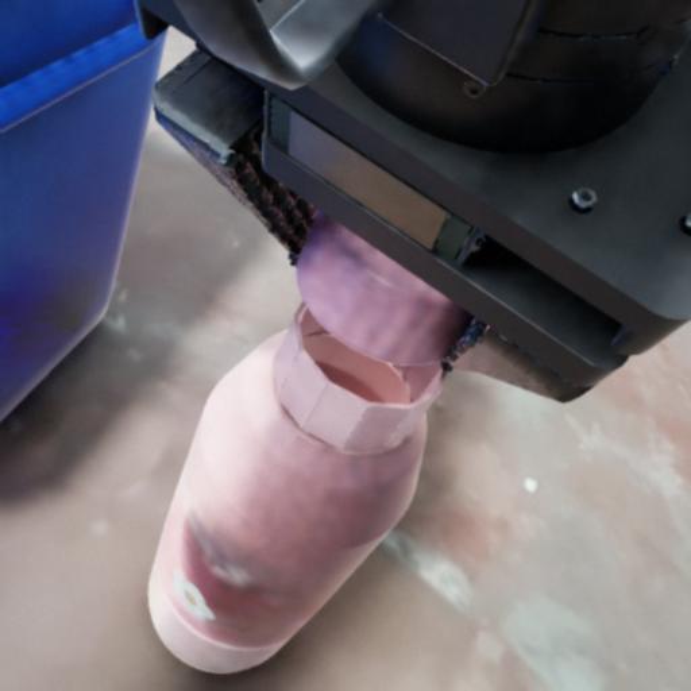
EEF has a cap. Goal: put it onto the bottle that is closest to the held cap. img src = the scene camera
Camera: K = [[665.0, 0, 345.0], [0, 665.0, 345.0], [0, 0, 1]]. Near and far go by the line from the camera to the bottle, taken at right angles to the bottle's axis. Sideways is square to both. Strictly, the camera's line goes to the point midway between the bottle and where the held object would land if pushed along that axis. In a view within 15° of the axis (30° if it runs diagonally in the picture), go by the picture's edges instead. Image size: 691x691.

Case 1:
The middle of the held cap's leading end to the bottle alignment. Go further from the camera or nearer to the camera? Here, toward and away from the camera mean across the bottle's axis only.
Nearer
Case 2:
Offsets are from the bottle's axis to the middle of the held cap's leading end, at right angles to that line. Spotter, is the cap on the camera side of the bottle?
No
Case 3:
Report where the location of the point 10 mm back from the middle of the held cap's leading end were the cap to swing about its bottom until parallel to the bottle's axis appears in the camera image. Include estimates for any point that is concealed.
[394, 275]
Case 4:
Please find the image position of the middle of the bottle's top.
[373, 340]
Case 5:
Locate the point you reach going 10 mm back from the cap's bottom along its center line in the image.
[394, 275]
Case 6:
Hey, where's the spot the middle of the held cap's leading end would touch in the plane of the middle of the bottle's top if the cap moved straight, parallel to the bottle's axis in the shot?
[374, 310]
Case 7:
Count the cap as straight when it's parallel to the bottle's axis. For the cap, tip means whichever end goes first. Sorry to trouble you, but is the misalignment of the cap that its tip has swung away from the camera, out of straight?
No
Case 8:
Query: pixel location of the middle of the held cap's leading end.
[380, 299]
